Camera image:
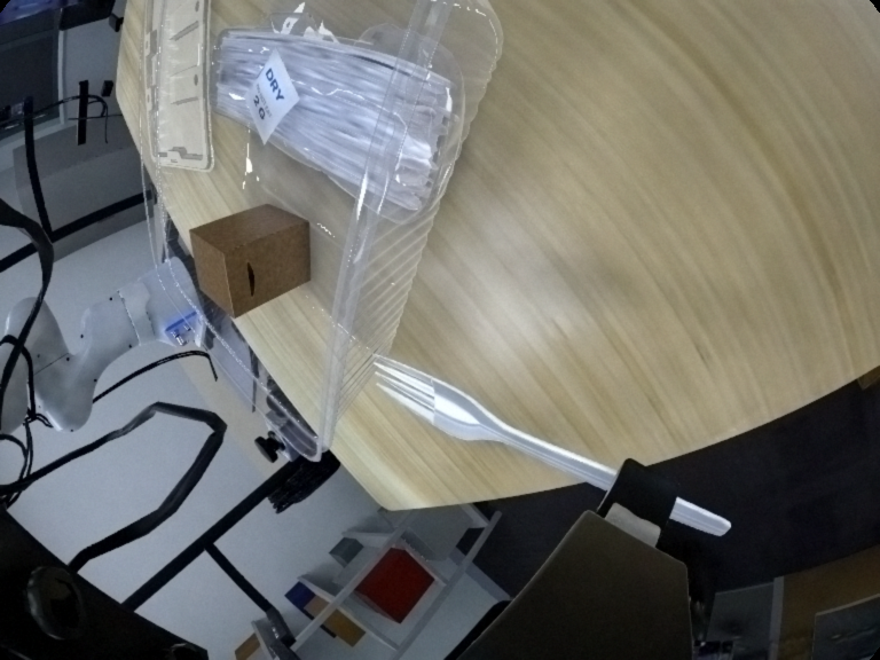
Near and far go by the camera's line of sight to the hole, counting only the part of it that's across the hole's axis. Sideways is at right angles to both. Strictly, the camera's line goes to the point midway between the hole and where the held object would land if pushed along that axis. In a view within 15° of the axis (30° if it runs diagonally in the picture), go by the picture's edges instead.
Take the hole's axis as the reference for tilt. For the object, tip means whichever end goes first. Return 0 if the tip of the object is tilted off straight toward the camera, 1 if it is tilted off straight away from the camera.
1
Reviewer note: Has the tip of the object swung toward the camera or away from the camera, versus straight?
The tip has swung 11.3° away from the camera.
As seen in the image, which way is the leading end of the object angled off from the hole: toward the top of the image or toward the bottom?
bottom
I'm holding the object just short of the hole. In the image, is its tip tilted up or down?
Down
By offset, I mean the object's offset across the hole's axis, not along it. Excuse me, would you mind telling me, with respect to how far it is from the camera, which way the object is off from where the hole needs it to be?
Too near the camera
